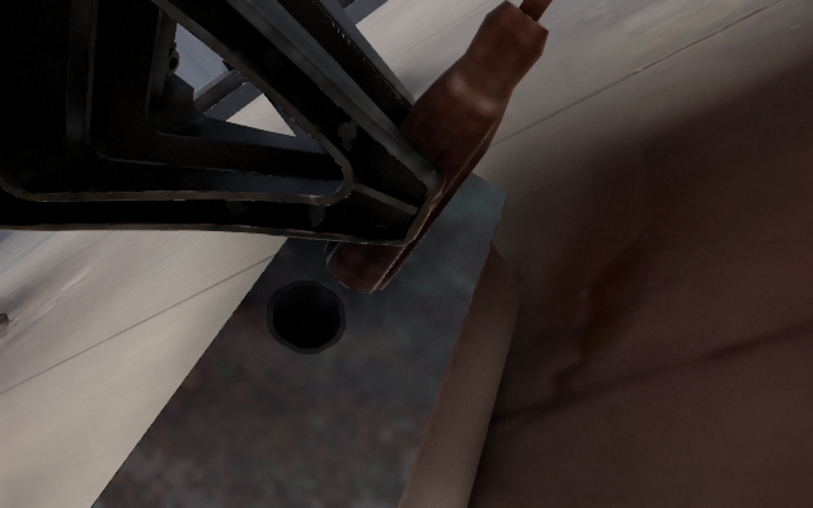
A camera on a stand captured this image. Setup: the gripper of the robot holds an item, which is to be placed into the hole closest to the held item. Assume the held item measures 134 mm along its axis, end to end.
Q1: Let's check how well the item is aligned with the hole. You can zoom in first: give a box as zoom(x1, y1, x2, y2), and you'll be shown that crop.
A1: zoom(210, 40, 590, 420)
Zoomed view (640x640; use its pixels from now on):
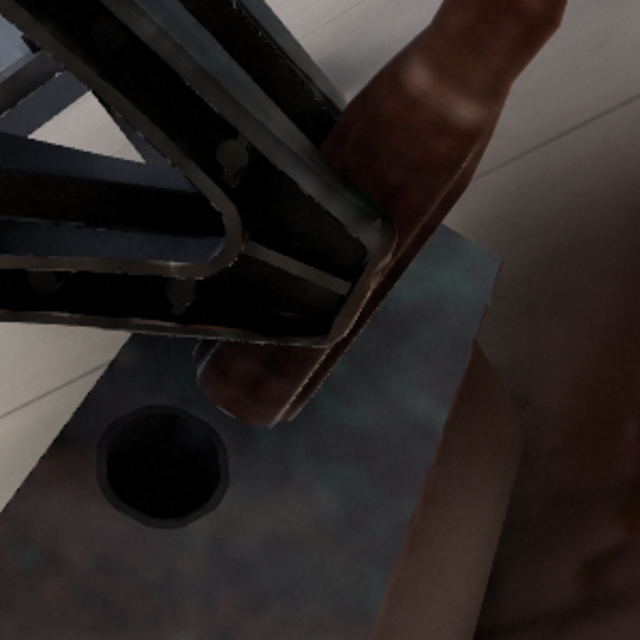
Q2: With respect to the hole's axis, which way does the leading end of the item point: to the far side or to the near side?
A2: Near side
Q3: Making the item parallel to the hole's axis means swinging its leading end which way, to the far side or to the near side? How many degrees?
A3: Far side, 20°
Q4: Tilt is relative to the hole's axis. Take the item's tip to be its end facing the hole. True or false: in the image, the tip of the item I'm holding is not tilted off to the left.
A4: False
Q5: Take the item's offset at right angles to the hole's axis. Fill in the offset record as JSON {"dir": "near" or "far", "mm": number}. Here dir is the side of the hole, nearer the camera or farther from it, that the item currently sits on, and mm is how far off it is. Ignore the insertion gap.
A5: {"dir": "far", "mm": 4.5}
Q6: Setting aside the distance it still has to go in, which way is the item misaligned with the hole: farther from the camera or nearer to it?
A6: Farther
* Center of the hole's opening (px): (164, 464)
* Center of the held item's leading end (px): (238, 393)
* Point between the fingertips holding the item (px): (377, 260)
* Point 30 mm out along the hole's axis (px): (222, 339)
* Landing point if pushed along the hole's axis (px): (207, 450)
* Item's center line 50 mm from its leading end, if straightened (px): (423, 52)
